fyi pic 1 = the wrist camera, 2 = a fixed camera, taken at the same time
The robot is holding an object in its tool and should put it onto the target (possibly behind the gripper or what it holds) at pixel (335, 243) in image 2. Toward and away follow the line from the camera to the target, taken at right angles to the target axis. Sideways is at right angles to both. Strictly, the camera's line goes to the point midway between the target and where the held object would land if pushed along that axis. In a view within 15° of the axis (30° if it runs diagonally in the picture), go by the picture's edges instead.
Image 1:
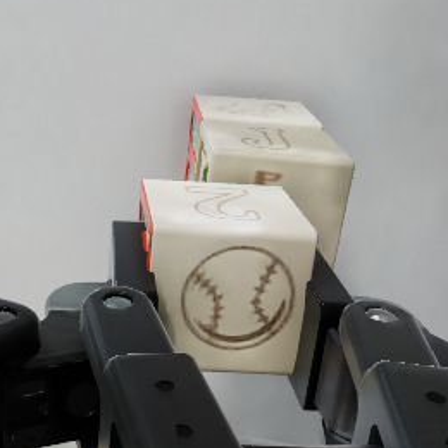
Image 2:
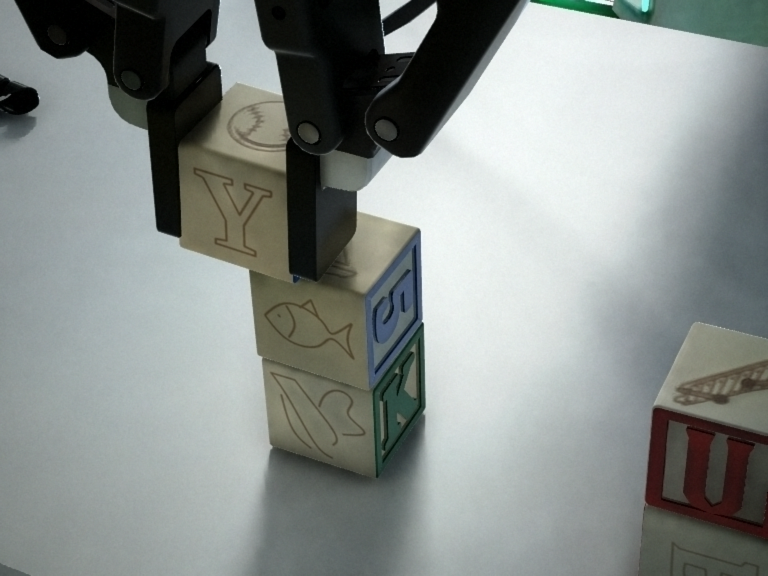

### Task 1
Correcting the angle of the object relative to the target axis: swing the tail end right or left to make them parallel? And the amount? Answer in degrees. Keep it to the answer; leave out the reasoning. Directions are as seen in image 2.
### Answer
Left, 3 degrees
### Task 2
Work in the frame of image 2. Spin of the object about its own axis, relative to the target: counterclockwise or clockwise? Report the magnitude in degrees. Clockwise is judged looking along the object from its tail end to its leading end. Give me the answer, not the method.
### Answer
Counterclockwise, 1 degree
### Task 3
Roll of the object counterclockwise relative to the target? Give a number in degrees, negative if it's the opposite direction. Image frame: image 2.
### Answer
+1
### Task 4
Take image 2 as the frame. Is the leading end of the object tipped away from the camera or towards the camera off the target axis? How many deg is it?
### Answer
Away, 1 degree
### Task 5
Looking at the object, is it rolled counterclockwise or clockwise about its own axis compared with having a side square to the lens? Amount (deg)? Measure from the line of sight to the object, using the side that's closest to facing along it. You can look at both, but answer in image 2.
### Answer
Clockwise, 29 degrees
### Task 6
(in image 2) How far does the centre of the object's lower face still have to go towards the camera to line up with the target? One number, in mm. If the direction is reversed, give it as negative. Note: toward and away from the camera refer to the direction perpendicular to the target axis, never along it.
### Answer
+2.3
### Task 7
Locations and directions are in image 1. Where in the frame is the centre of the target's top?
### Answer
(273, 220)
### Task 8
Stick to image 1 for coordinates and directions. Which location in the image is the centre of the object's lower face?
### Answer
(204, 245)
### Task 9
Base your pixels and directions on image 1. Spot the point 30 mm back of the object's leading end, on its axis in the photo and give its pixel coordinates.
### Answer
(226, 304)
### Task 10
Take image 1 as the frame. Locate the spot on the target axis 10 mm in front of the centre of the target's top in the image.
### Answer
(281, 237)
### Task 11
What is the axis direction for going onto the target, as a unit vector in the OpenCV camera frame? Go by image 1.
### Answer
[0.03, -0.35, 0.94]
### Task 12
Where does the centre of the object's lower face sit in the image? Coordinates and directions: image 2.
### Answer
(266, 234)
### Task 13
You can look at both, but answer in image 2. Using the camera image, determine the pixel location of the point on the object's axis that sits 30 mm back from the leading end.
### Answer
(264, 126)
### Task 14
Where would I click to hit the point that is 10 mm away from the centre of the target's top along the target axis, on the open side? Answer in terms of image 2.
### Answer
(333, 208)
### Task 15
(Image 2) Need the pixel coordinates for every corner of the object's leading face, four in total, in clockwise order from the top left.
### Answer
(241, 184), (352, 218), (294, 287), (178, 250)
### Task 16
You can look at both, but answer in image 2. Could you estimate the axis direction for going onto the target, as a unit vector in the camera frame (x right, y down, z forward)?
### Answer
[0.03, 0.79, 0.62]
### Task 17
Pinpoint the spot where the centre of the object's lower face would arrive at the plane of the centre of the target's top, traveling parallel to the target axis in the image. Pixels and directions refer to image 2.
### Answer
(267, 242)
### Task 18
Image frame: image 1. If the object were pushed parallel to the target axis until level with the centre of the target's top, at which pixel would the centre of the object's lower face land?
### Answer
(203, 241)
